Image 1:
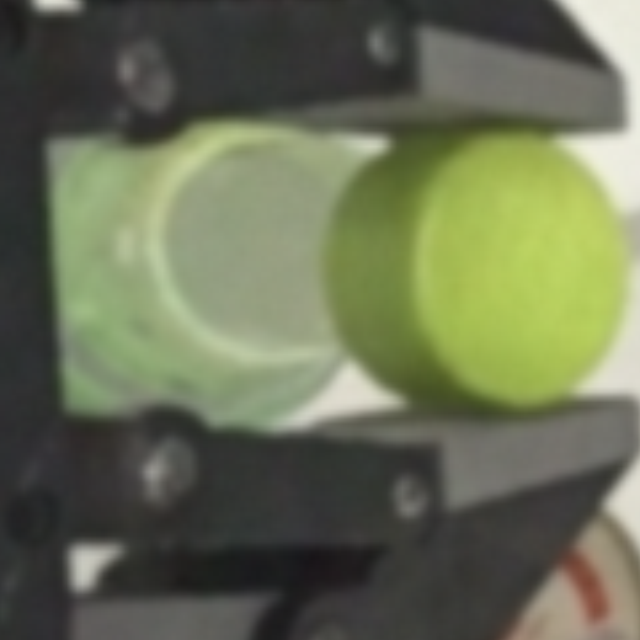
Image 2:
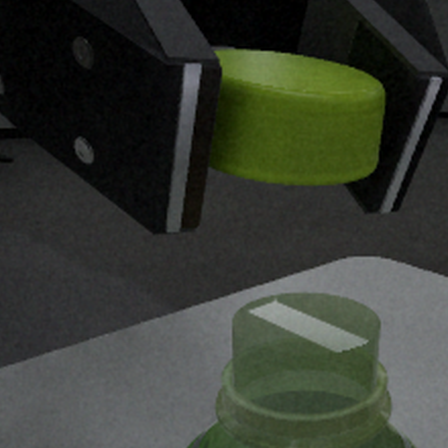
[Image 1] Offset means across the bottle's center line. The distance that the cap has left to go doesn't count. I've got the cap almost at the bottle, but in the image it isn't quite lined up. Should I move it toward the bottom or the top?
top
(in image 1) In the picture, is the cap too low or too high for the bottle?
It's too low in the picture.
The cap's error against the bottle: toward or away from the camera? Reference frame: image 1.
Toward
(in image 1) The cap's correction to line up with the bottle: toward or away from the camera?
Away
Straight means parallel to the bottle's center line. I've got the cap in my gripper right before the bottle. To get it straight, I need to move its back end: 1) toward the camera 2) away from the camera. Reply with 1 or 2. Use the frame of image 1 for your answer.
1
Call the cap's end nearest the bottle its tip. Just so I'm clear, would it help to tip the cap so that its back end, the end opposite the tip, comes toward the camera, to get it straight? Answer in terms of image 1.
Yes
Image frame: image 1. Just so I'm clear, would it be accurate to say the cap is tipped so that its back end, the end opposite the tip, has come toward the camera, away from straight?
No
